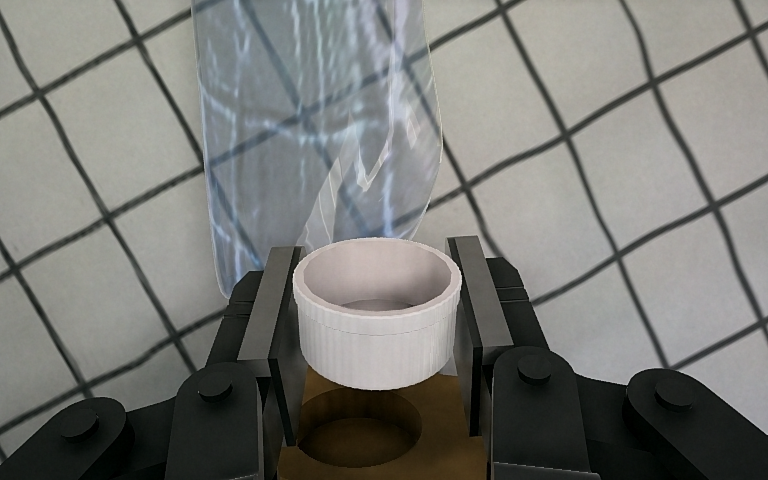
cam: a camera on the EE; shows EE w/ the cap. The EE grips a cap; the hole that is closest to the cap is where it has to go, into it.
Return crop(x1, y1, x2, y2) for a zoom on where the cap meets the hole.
crop(220, 110, 590, 480)
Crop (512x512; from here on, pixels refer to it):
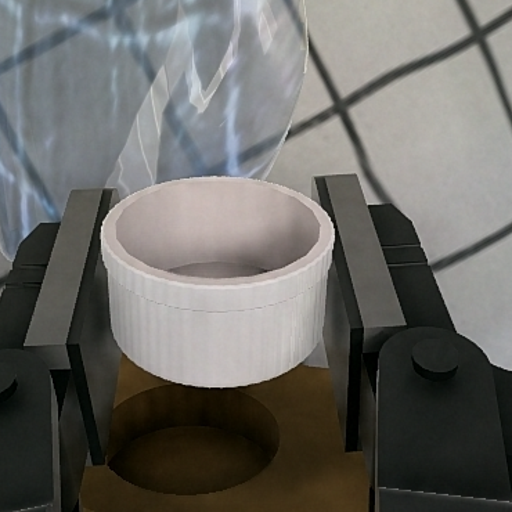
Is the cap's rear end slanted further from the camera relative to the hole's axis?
No
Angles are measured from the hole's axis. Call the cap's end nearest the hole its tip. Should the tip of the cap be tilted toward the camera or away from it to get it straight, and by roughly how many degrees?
Toward the camera, 7°
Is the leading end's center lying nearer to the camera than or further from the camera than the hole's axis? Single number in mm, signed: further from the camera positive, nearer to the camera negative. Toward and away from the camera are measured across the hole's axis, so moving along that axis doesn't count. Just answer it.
-15
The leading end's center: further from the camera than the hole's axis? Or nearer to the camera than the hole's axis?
Nearer
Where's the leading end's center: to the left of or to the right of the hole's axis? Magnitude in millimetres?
4 mm right
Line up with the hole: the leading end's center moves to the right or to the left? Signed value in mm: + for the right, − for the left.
-4
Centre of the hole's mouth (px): (189, 432)
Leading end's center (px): (217, 322)
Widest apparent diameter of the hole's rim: 182 px
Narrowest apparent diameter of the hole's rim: 112 px
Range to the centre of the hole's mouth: 14.5 cm
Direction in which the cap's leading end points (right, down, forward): [-0.01, 0.91, 0.42]
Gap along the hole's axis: 29 mm
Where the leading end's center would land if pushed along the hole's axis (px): (216, 488)
